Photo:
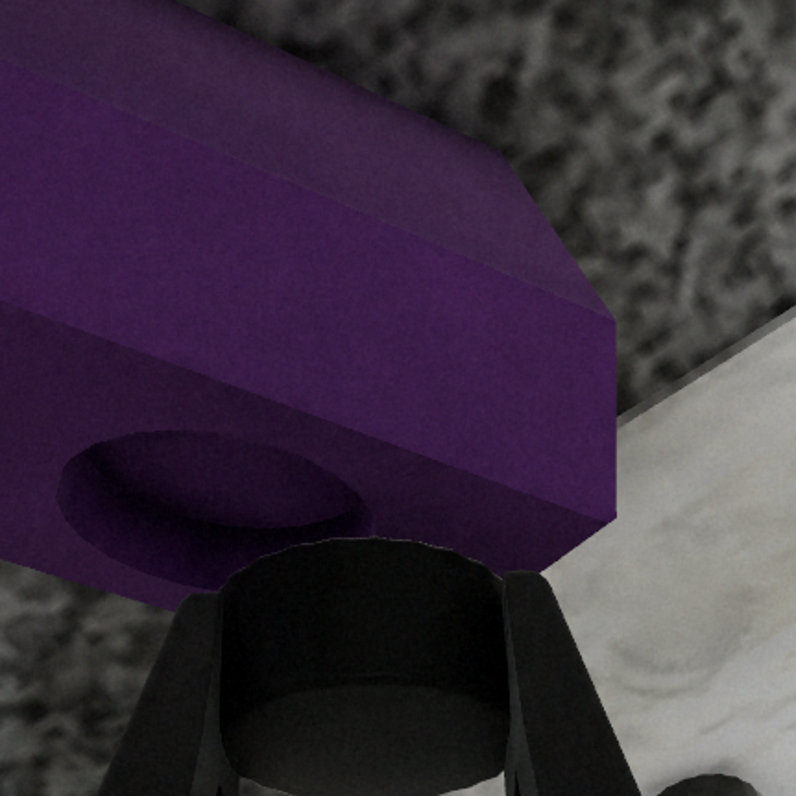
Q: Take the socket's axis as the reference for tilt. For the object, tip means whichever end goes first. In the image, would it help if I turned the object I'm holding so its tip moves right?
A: Yes
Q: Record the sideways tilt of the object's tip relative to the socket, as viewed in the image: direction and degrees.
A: Left, 7°
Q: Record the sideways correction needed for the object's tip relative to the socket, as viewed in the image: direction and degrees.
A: Right, 7°
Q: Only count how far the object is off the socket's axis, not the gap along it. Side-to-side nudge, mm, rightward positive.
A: -14.8 mm
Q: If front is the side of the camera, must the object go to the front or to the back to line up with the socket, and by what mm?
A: To the back, 10.1 mm.
